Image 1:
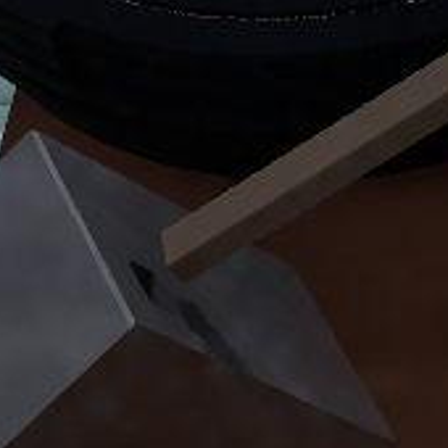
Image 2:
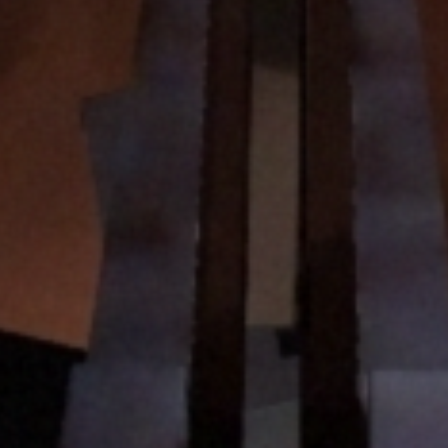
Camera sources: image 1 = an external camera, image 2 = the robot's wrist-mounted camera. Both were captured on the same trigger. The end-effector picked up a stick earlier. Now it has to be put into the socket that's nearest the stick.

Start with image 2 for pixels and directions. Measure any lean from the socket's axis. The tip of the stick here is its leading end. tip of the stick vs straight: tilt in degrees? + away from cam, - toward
-5°
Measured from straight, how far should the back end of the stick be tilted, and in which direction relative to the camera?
5°, toward the camera
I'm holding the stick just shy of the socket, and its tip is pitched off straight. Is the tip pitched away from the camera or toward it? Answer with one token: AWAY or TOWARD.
TOWARD
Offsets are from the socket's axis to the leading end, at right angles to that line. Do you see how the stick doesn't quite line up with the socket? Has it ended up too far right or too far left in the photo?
It's ended up too far left.
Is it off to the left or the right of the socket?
left
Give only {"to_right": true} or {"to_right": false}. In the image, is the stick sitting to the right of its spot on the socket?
{"to_right": false}
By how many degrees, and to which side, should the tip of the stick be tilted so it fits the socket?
10° to the right
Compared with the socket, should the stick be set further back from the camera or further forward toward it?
Further forward
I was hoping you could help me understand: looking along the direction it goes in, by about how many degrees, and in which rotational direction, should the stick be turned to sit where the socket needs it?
13° counterclockwise
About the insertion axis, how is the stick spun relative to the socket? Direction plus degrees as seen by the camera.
CW 13°
